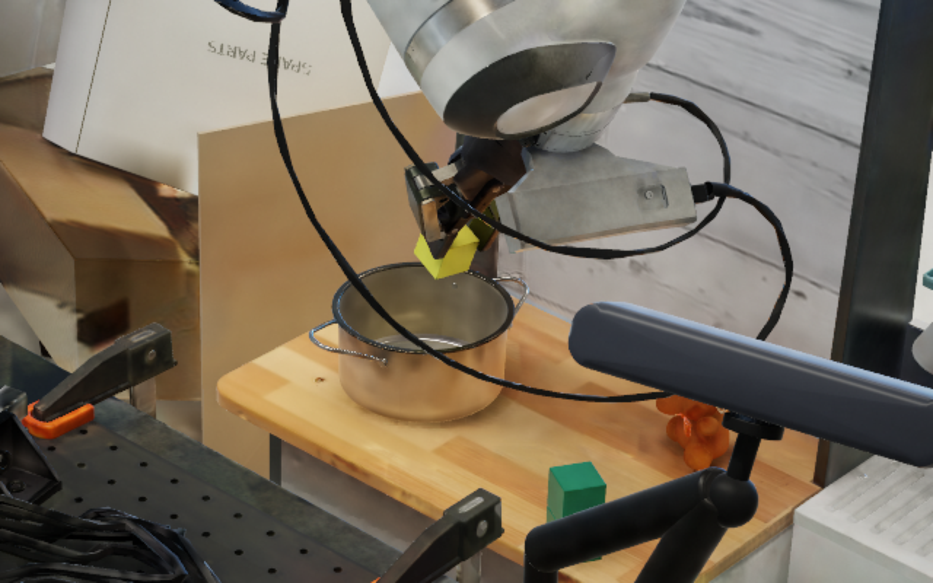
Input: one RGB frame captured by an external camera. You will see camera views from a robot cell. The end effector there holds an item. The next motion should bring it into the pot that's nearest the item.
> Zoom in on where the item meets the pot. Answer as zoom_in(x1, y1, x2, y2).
zoom_in(210, 110, 620, 520)
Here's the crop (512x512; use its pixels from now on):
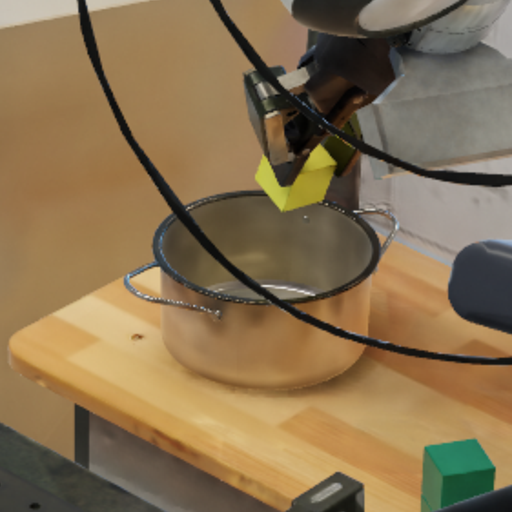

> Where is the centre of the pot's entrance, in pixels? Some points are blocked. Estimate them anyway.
(266, 244)

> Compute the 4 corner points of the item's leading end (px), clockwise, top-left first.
(254, 178), (294, 167), (323, 200), (282, 212)

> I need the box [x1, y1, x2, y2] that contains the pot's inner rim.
[161, 193, 372, 298]

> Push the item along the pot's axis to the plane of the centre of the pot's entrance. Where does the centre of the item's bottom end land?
(287, 238)

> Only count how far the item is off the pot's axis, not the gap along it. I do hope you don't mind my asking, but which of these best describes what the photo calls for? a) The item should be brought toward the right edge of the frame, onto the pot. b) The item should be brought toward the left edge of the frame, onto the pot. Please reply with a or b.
b

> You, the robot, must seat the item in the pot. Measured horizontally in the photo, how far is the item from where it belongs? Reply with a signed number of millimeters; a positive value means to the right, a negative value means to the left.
+11 mm

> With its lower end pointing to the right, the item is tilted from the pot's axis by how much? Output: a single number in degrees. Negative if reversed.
-14

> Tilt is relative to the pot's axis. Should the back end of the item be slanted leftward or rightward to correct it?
It should be slanted leftward.

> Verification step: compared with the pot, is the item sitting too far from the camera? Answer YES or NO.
YES

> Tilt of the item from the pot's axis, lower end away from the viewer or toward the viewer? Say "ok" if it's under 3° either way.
away
